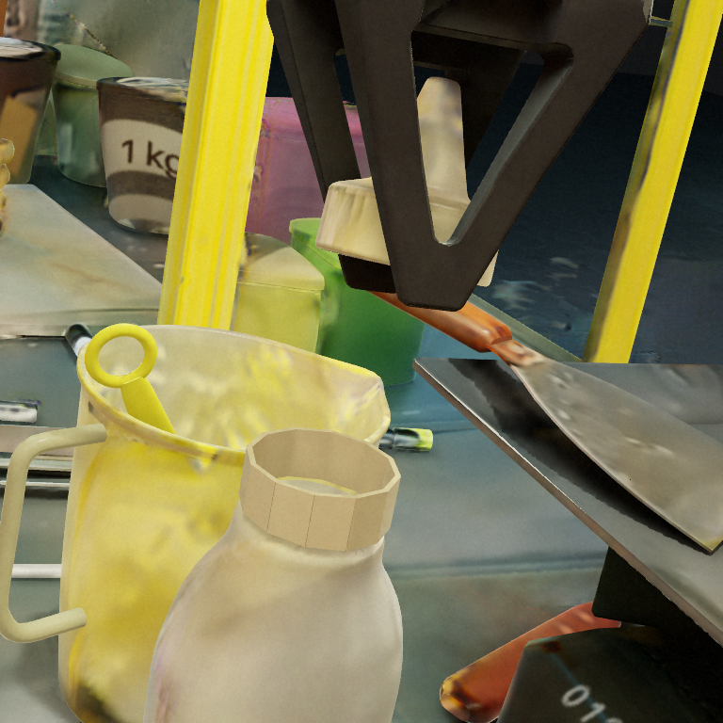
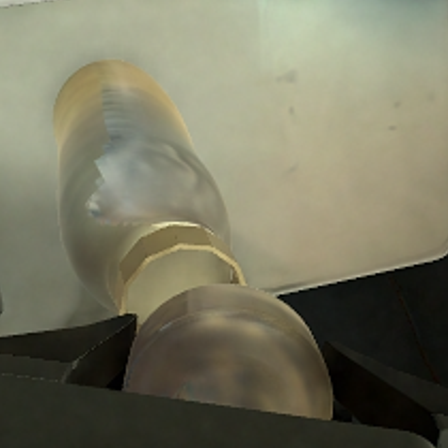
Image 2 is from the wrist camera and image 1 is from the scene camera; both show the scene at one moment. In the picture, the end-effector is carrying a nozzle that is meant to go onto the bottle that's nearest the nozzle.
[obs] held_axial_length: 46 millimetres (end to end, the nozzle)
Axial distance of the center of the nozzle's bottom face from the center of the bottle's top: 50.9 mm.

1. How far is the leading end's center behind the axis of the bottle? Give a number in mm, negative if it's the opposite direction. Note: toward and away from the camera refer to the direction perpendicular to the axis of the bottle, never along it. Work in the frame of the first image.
+5.3
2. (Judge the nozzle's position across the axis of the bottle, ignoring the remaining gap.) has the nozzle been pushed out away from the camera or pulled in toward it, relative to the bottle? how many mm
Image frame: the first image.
pushed out away from the camera, 5.3 mm
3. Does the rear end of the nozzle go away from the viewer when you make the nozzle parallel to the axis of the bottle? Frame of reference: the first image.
no
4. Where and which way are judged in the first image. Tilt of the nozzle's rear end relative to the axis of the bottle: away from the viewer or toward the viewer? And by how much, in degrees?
away, 17°
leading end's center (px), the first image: (401, 270)
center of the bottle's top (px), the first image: (323, 461)
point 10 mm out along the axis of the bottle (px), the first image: (330, 424)
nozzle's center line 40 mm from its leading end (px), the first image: (434, 105)
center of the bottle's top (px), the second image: (185, 304)
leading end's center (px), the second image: (224, 369)
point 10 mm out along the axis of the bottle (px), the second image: (192, 321)
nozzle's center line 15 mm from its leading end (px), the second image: (222, 403)
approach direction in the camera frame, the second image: [-0.21, -0.26, 0.94]
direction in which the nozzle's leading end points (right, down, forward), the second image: [0.05, -0.15, 0.99]
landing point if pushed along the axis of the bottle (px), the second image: (182, 269)
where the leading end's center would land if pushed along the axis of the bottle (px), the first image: (364, 459)
